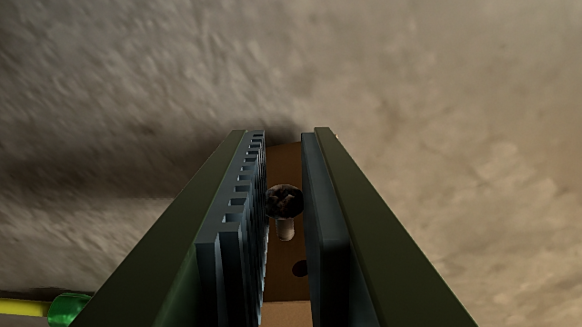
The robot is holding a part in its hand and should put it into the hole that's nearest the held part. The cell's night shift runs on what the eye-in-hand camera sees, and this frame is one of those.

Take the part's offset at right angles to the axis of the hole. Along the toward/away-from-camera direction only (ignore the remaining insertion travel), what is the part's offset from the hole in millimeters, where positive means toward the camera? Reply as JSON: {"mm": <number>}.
{"mm": 2}

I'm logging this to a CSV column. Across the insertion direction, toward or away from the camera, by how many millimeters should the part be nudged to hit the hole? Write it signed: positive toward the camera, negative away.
-2

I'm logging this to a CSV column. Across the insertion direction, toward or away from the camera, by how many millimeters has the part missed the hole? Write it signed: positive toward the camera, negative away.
2

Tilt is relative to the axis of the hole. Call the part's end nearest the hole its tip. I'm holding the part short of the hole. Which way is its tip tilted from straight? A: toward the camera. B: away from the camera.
B

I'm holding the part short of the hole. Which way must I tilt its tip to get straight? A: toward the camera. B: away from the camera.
A

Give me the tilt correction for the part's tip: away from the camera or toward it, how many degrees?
Toward the camera, 9°

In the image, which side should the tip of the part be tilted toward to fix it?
Right

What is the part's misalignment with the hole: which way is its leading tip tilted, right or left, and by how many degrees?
Left, 13 degrees

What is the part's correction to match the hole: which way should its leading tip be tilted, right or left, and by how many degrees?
Right, 13 degrees
